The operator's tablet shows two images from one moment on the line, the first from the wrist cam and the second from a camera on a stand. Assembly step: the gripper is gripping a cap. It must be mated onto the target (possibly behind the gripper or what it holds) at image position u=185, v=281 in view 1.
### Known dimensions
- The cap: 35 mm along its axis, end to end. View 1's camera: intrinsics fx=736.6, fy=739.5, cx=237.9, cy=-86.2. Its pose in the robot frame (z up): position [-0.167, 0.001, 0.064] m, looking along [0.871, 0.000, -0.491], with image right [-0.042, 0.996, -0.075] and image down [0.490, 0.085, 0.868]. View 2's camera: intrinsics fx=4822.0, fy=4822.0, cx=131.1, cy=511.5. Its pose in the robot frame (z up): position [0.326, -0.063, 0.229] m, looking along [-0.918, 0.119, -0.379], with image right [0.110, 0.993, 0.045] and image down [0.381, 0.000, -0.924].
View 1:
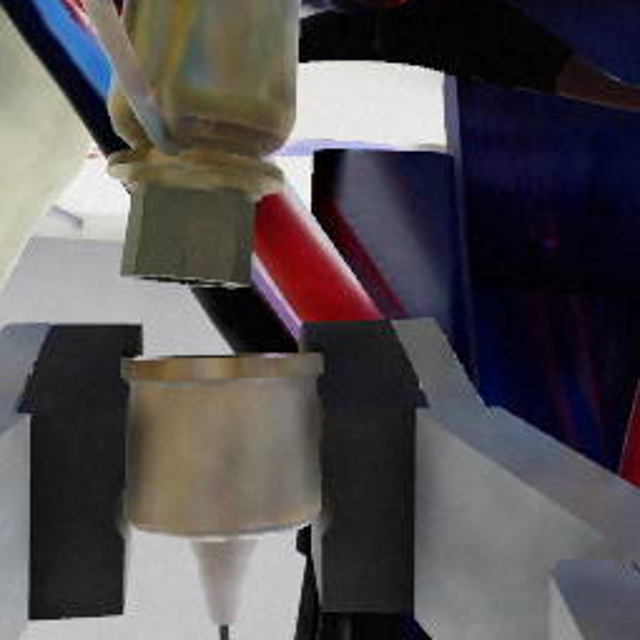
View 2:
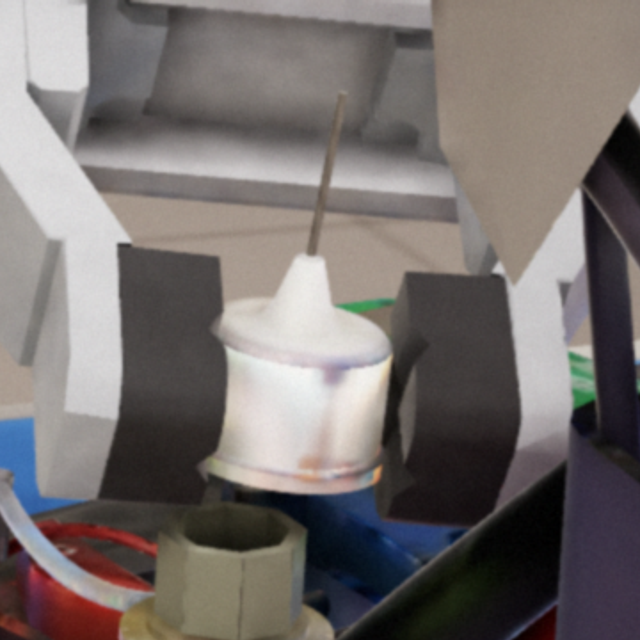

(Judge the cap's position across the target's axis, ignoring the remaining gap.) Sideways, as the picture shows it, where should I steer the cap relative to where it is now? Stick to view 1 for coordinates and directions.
Further left
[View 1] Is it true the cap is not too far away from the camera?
Yes
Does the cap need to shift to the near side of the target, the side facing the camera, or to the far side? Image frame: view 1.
far
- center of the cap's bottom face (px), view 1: [221, 356]
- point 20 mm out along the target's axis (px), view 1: [161, 523]
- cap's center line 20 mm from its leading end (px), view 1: [223, 633]
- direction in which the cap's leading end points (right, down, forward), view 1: [-0.02, -0.87, 0.50]
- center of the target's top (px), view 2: [232, 529]
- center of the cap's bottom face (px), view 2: [279, 454]
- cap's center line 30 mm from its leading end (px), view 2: [327, 144]
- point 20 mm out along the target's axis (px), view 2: [244, 325]
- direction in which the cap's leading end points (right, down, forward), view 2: [-0.13, 0.92, 0.36]
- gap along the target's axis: 6.4 mm
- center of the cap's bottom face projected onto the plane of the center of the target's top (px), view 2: [275, 517]
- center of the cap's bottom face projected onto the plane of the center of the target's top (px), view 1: [227, 283]
